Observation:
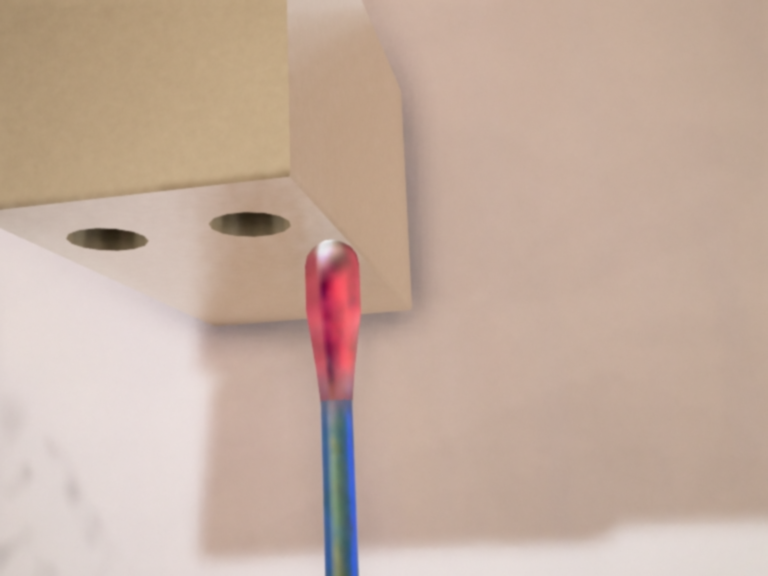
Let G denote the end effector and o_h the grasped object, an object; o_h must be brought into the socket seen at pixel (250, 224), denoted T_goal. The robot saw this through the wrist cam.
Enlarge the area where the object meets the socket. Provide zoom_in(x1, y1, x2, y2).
zoom_in(100, 10, 560, 470)
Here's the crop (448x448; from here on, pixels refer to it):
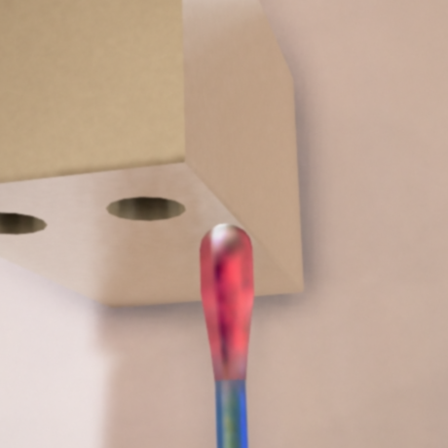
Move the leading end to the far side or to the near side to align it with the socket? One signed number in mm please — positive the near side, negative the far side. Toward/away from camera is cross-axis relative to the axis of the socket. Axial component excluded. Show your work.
Leading end at (225, 224), socket at (146, 209)
Gap along the axis ≈ 4.7 mm
Pushed straight in, it lands at (224, 184)
Its miss has a component of 23.7 px to the near side
Scale that way ≈ 2.63 px/mm
Offset = 23.7 / 2.63 = 9.0 mm
=> -9.0
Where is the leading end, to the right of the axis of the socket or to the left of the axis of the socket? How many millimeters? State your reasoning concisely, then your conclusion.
Leading end at (225, 224), socket at (146, 209)
Gap along the axis ≈ 4.7 mm
Pushed straight in, it lands at (224, 184)
Its miss has a component of 78.4 px right
Scale that way ≈ 8.46 px/mm
Offset = 78.4 / 8.46 = 9.3 mm
=> Right, 9.3 mm
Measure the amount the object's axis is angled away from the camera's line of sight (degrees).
74°
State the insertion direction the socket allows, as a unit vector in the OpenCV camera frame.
[-0.04, -0.97, 0.23]
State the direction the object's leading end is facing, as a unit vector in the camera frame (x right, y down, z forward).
[-0.04, -0.98, 0.22]
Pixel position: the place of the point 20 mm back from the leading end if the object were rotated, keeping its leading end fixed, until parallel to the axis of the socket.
(230, 402)
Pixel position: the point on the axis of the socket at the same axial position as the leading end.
(146, 246)
